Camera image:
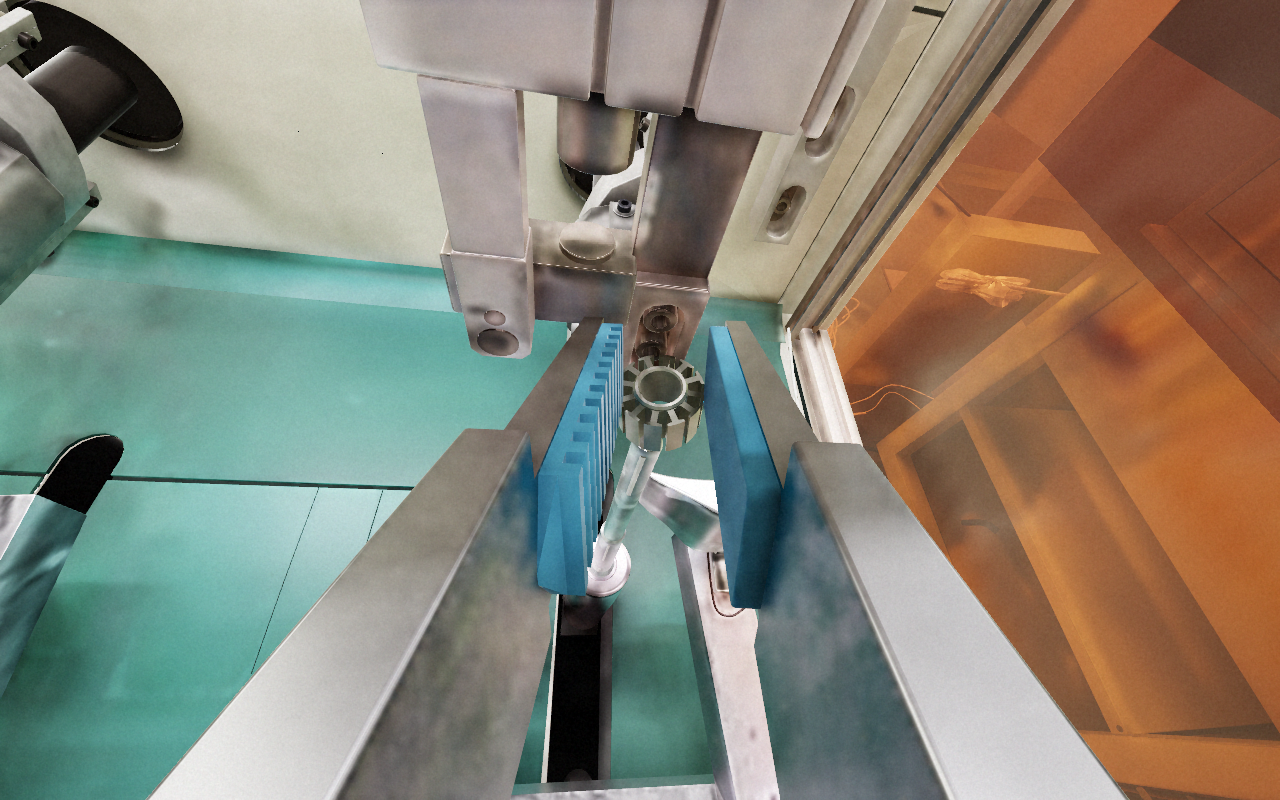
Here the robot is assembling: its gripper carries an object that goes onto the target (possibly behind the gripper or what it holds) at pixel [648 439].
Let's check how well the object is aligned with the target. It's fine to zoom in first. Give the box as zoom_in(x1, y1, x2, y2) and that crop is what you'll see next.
zoom_in(580, 360, 700, 480)
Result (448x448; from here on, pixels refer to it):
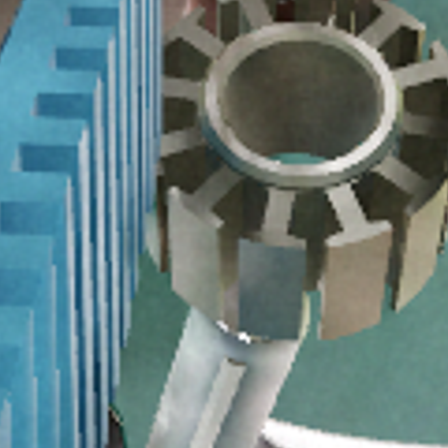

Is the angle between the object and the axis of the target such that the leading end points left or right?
Right

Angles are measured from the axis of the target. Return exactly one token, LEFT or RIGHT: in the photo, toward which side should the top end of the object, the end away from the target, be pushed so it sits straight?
RIGHT

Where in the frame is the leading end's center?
x=294, y=215

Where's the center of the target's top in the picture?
x=256, y=297

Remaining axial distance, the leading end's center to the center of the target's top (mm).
11 mm

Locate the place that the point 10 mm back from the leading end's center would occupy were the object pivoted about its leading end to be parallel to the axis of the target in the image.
x=331, y=120

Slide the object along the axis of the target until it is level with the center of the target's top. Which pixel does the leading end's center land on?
x=260, y=301

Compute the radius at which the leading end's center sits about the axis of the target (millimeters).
0 mm
